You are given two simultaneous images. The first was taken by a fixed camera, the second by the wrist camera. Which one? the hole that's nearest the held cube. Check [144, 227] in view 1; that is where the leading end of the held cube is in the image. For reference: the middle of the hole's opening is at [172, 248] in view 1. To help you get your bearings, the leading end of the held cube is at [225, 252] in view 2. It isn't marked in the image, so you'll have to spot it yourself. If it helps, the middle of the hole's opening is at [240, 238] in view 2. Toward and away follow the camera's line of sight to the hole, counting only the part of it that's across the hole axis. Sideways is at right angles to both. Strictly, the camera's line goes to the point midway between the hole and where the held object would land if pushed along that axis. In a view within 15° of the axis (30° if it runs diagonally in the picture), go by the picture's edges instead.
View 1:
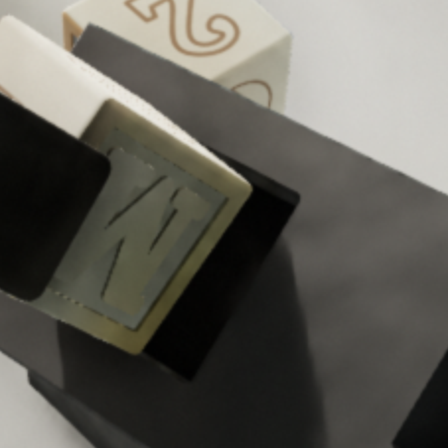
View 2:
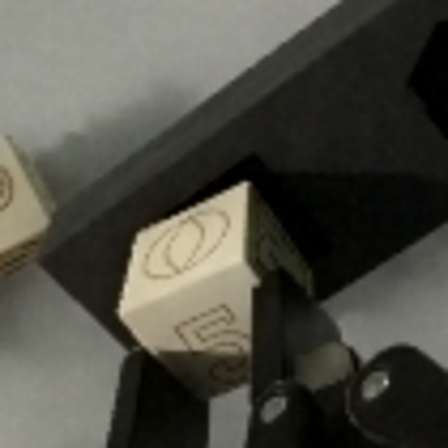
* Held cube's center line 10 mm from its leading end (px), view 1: [97, 200]
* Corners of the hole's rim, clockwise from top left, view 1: [158, 120], [303, 195], [188, 386], [49, 299]
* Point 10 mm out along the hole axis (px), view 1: [131, 222]
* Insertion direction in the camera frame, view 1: [0.44, 0.31, 0.84]
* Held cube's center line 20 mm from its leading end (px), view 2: [220, 306]
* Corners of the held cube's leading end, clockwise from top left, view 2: [135, 232], [250, 178], [313, 272], [202, 321]
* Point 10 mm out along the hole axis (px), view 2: [240, 260]
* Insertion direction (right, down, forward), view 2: [-0.01, -0.41, 0.91]
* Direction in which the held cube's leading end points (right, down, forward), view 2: [0.04, -0.49, 0.87]
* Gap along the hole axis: 3 mm
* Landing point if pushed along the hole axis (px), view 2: [225, 246]
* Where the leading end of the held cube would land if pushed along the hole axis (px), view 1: [157, 235]
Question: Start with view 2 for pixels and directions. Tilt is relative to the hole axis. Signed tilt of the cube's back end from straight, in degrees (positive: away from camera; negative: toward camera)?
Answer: +5°
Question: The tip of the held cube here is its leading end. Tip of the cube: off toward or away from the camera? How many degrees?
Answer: Toward, 5°
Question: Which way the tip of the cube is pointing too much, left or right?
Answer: It points too much to the right.
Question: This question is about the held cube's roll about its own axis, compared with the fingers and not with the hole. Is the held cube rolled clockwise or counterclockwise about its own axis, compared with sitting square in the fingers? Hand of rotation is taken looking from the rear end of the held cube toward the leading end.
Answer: Clockwise
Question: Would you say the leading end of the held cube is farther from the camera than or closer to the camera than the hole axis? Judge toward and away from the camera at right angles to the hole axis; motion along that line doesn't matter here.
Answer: Farther
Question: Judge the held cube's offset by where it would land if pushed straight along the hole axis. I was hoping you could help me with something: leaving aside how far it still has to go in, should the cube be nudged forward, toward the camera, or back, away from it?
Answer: forward
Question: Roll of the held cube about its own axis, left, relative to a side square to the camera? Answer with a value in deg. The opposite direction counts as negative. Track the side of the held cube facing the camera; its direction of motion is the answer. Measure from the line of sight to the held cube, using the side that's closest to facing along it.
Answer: 35
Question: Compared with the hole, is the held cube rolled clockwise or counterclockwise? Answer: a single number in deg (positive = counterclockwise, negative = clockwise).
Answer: -8
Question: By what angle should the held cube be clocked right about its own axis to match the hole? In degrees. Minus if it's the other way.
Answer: -8
